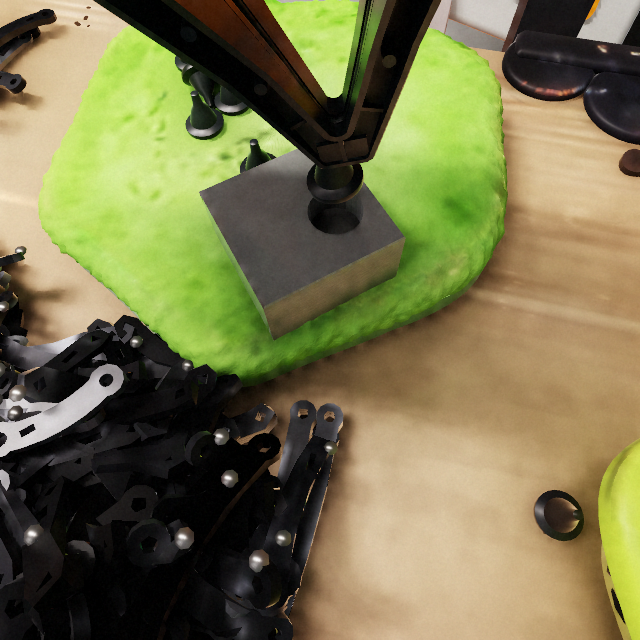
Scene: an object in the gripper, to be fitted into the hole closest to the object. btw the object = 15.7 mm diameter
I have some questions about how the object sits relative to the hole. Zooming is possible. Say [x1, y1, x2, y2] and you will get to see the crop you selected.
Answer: [270, 120, 420, 270]
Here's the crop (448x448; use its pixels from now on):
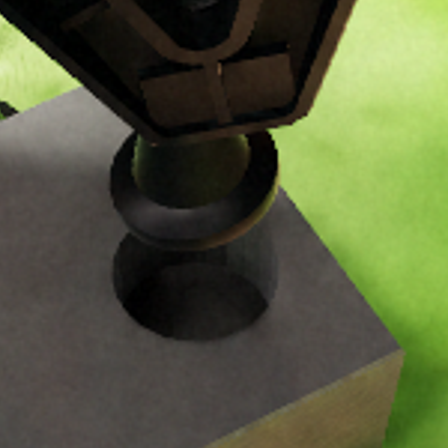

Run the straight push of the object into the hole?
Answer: No. Tilt the object's back end 9° right, pivoting on its bottom. Move the object 1.5 mm farther from the camera. Then slide it straight in.

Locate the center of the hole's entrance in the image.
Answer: [195, 270]

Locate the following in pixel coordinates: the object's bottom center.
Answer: [197, 189]

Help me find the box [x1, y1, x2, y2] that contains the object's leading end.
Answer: [115, 122, 281, 258]

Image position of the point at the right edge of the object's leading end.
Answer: [281, 179]

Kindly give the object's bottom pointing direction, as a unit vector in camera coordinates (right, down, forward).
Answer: [0.19, 0.40, 0.90]

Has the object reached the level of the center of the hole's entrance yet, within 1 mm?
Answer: no

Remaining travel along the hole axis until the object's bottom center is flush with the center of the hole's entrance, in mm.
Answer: 14.5 mm

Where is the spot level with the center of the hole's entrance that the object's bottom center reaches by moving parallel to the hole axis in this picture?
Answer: [196, 282]
